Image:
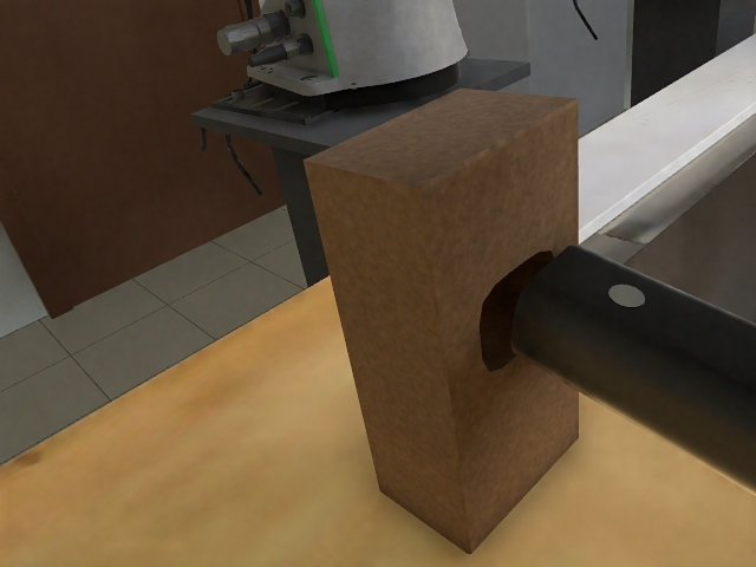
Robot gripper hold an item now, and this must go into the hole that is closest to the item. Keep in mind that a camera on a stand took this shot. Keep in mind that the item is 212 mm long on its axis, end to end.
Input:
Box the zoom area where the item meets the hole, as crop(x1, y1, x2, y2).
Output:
crop(306, 10, 756, 460)
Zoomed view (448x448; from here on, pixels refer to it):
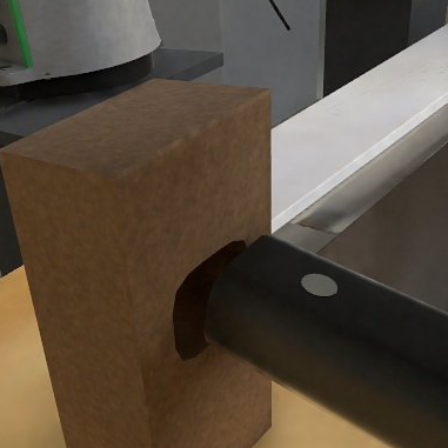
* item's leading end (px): [235, 286]
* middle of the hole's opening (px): [213, 299]
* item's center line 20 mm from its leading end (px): [318, 327]
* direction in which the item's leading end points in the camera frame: [-0.70, -0.42, 0.57]
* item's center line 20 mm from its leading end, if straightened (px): [320, 314]
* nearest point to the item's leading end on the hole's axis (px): [219, 301]
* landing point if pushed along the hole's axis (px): [229, 284]
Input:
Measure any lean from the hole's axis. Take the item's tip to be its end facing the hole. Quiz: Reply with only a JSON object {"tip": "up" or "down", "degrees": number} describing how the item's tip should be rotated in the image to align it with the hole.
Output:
{"tip": "down", "degrees": 8}
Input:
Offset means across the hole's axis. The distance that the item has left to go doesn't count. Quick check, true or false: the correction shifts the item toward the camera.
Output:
True
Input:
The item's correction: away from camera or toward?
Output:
Toward the camera.
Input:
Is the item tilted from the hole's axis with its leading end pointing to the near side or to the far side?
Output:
near side
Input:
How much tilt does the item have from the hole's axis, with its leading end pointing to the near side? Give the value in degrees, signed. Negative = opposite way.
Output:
+7
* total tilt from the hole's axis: 10°
